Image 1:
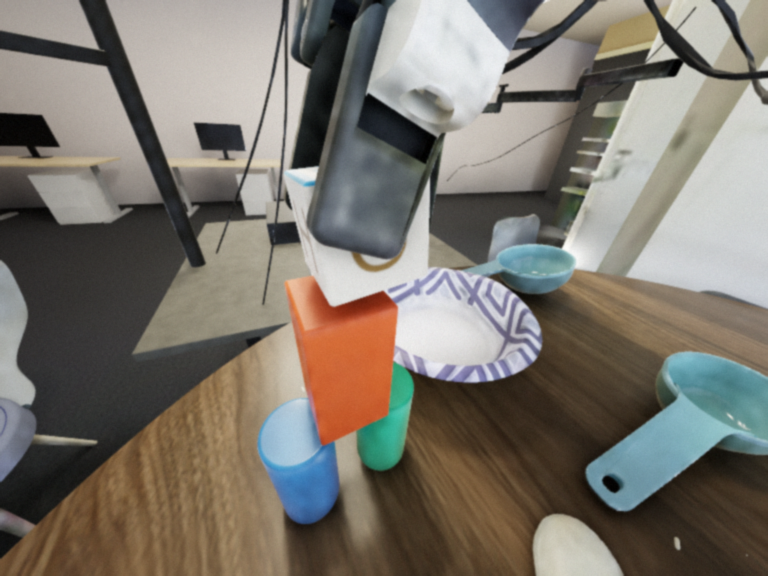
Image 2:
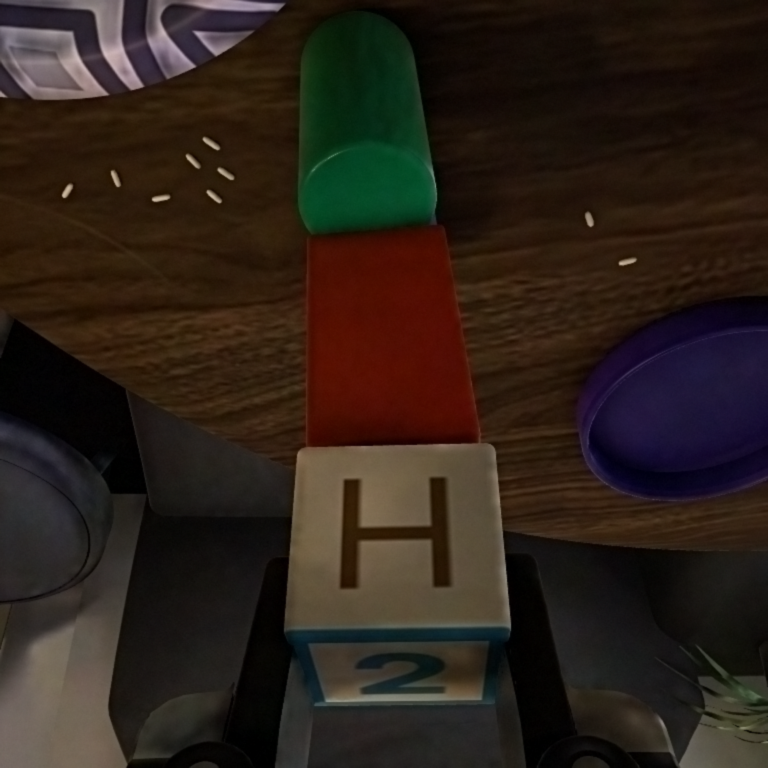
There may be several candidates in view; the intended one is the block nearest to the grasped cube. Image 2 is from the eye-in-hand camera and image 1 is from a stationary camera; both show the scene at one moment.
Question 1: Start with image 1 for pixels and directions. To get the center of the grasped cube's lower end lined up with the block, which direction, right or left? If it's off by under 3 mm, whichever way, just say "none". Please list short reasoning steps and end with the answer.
Leading end at (363, 270), block at (338, 292)
Gap along the axis ≈ 6.2 mm
Pushed straight on, it lands at (363, 286)
Its miss has a component of 25.2 px right
Scale that way ≈ 3.03 px/mm
Offset = 25.2 / 3.03 = 8.3 mm
Answer: left
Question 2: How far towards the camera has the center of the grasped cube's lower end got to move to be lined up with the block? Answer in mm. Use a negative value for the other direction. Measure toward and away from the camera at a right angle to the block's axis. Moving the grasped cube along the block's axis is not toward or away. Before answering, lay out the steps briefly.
Image 1: leading end at (363, 270), block at (338, 292)
Image 2: leading end at (398, 492), block at (397, 493)
Let g be the gap along the axis, d the offset away from image 1's camera, and s the offset to the right in image 1
s ≈ 8.3 mm
In image 1 it looks 6.4 mm out along the axis: 0.83 g + 0.55 d - 0.03 s = 6.4
In image 2 it looks 0.2 mm across the axis (right is positive): -0.94 d + 0.35 s = 0.2
Solving: g = 6.1 mm, d = 2.9 mm
Answer: 2.9
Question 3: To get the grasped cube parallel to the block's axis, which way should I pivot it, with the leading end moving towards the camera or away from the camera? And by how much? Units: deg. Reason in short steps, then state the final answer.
If it were straight, the grasped cube would be seen about 61° from end-on
It's seen about 63° from end-on
Its back end leans 63 - 61 = 2° away from the camera, so its leading end points towards the camera
Answer: away, 2°
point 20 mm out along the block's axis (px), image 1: (334, 233)
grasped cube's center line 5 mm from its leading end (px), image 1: (361, 256)
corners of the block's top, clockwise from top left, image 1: (282, 279), (362, 264), (400, 306), (300, 334)
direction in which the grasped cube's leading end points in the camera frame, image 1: [0.07, 0.85, 0.53]
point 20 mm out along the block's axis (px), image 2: (405, 592)
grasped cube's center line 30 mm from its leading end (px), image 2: (400, 670)
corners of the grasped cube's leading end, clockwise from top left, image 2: (296, 444), (495, 439), (485, 534), (317, 537)
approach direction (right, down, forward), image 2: [-0.06, -0.73, 0.69]
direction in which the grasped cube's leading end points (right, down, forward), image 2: [0.00, -0.79, 0.61]
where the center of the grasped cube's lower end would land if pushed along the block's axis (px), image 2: (396, 463)
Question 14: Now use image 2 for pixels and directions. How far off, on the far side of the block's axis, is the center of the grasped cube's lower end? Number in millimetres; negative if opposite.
-8.8
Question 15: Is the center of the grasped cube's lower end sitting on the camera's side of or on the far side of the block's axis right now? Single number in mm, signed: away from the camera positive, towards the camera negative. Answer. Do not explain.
-8.8
